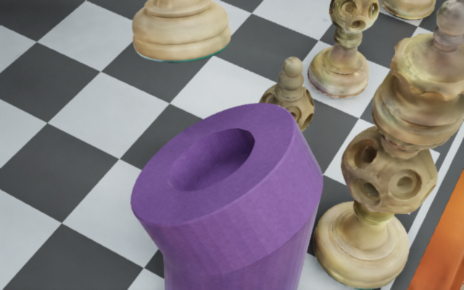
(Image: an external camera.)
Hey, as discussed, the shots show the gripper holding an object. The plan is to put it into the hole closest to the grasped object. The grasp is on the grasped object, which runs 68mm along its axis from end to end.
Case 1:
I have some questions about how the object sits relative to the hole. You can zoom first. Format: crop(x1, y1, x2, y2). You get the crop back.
crop(50, 0, 330, 280)
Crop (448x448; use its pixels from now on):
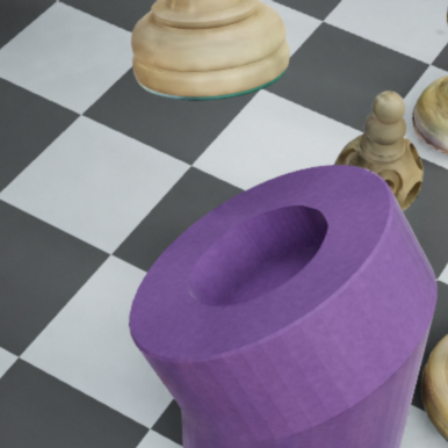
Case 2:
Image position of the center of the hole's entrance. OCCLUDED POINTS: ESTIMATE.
(256, 254)
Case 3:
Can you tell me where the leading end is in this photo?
(213, 72)
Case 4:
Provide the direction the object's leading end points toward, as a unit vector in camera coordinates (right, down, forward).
[0.08, 0.87, 0.49]
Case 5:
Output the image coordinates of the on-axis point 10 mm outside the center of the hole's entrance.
(232, 216)
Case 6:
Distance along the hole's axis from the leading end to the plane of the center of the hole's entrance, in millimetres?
36.9 mm
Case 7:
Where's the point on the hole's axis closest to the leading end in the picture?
(164, 104)
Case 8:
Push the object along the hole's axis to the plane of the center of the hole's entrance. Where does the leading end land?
(300, 222)
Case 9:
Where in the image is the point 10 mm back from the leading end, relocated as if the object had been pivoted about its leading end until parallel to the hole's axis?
(186, 26)
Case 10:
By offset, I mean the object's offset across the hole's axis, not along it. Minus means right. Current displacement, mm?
-10.9 mm
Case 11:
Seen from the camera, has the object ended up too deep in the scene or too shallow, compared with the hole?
Too deep
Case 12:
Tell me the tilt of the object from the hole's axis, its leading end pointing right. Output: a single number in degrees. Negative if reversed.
-21.5
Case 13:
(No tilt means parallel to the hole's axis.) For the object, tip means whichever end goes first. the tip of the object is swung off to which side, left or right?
left
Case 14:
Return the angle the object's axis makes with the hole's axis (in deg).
21.9°
